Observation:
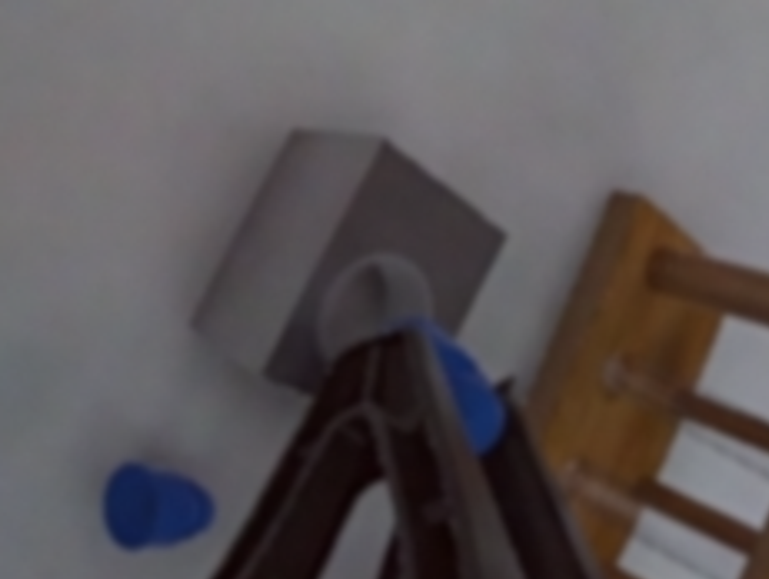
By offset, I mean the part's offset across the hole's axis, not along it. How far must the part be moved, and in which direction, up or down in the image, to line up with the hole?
5 mm up
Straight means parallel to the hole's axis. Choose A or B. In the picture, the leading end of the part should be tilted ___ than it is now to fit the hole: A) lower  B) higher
A
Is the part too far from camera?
No
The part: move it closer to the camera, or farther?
Farther
